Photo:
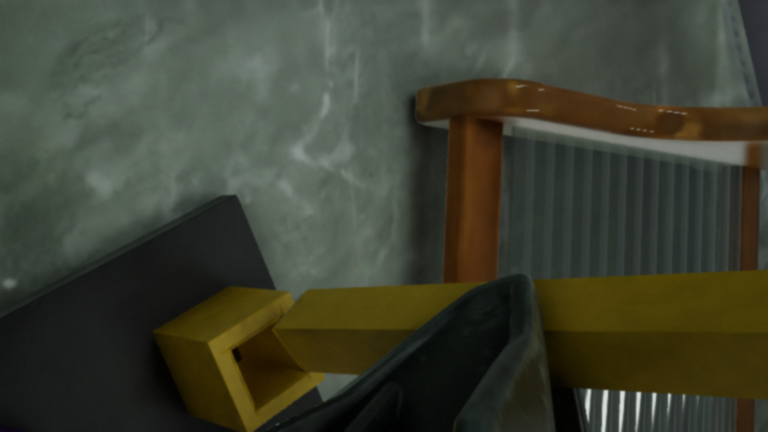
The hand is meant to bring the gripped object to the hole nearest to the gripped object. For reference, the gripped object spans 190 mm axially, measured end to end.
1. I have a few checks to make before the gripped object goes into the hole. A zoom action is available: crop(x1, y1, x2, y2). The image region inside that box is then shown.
crop(190, 152, 470, 432)
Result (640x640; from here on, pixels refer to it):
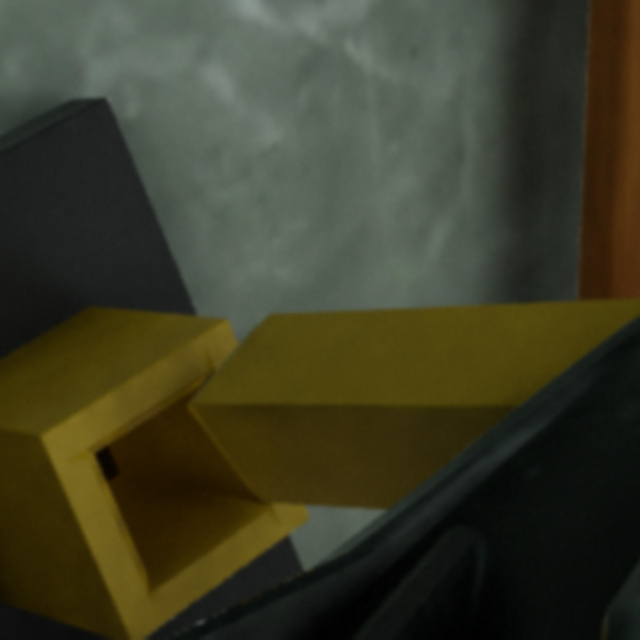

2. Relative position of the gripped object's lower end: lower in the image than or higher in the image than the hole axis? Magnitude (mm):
higher, 8.7 mm

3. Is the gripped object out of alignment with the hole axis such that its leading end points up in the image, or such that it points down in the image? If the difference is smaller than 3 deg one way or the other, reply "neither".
down

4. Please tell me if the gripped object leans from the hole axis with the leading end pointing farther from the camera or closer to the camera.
closer

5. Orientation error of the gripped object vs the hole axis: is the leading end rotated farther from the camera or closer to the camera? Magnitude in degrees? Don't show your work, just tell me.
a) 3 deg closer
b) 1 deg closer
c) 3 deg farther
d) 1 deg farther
a

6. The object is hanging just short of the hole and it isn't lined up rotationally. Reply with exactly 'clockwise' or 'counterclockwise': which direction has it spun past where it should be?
counterclockwise

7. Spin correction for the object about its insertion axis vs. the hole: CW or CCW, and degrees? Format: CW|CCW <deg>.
CW 14

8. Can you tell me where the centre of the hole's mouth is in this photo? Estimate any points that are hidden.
(181, 479)

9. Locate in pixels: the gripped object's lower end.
(251, 407)

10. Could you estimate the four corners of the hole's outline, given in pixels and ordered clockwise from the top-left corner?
(90, 451), (212, 373), (267, 505), (150, 588)

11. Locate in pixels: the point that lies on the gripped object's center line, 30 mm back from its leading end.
(448, 409)

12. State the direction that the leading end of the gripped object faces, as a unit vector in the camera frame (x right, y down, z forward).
[-0.69, 0.08, 0.72]

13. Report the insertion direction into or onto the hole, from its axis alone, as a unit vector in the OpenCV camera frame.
[-0.63, 0.01, 0.77]

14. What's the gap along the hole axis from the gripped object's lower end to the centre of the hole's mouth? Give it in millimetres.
12.2 mm

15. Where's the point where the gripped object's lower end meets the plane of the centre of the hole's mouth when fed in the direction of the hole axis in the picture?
(188, 398)

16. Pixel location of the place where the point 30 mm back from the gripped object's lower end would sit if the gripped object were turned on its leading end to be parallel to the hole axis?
(431, 434)
